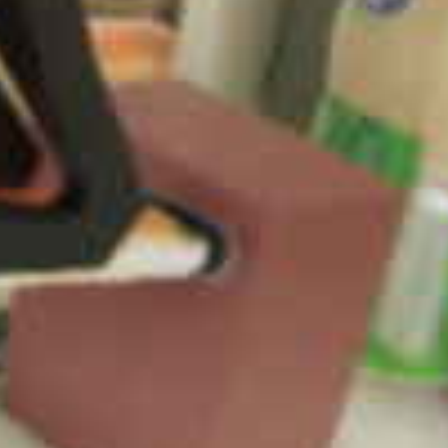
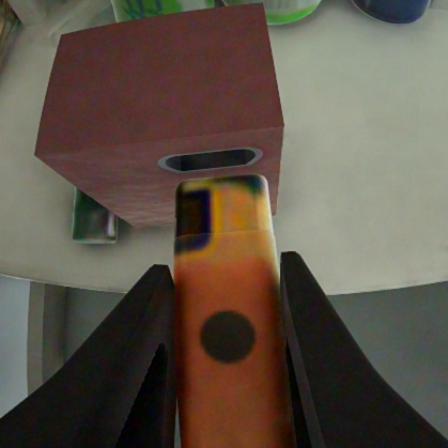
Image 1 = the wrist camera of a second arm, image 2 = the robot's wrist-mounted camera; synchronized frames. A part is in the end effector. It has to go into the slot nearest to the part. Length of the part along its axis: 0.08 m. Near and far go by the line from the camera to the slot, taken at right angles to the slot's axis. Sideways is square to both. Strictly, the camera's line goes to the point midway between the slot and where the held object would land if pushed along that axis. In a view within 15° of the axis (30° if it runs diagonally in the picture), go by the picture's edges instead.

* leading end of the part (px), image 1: [162, 235]
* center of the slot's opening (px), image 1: [180, 233]
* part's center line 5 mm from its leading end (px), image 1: [143, 234]
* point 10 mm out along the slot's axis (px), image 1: [140, 241]
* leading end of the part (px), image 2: [221, 184]
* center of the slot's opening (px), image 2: [210, 160]
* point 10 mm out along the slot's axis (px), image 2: [212, 197]
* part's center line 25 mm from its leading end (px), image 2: [226, 285]
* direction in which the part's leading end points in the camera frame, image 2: [-0.09, -0.81, 0.58]
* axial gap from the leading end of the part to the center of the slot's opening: 7.4 mm
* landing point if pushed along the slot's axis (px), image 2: [219, 156]
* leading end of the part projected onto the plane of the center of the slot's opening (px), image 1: [191, 229]

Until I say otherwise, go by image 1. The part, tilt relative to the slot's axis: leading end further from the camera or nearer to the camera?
further

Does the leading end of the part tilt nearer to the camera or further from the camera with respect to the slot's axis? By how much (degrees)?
4° further

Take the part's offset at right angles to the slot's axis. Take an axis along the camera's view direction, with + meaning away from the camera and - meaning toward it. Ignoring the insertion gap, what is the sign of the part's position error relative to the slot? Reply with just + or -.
-

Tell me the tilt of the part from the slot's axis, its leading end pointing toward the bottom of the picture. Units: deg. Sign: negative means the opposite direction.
+8

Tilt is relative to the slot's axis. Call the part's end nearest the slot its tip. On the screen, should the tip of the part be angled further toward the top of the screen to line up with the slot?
Yes

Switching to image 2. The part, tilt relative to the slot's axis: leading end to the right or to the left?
right

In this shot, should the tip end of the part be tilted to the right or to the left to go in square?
It should be tilted to the left.
